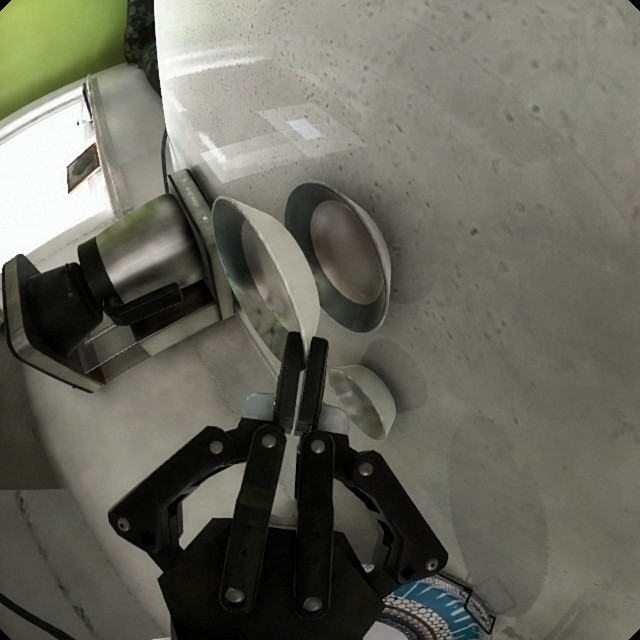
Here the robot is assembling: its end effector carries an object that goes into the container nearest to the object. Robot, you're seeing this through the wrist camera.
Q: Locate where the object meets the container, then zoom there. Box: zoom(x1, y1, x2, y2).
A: zoom(190, 80, 480, 370)
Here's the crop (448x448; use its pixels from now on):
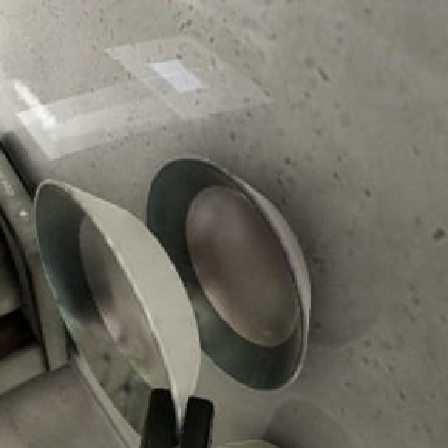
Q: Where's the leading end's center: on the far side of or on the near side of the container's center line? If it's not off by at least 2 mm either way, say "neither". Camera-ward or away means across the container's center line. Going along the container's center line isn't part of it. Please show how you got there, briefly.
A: Leading end at (150, 295), container at (213, 280)
Gap along the axis ≈ 26.8 mm
Pushed straight in, it lands at (217, 264)
Its miss has a component of 10.9 px to the near side
Scale that way ≈ 1.41 px/mm
Offset = 10.9 / 1.41 = 7.7 mm
Answer: near side
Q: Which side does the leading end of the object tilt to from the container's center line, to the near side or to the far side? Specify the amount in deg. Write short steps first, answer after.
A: If it were straight, the object would be seen about 69° from end-on
It's seen about 69° from end-on
Its tail end leans 69 - 69 = 0°
Answer: 0 deg
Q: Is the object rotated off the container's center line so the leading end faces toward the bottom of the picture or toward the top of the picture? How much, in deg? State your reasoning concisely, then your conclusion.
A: Leading end at (150, 295)
20 mm back along its center line: (94, 321)
If it were straight, that would be at (94, 322)
The difference has a component of 0.6 px toward the top of the picture
At about 3.3 px/mm, that's 0.6 / 3.3 = 0.2 mm
Its tail end leans asin(0.2 / 20) = 1° that way, so its leading end points toward the bottom of the picture
Answer: down, 1 deg
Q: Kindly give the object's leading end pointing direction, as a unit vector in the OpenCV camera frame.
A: [0.81, -0.45, 0.38]
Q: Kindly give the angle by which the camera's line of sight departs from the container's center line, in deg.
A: 61 deg
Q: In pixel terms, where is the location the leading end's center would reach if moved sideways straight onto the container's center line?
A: (148, 310)
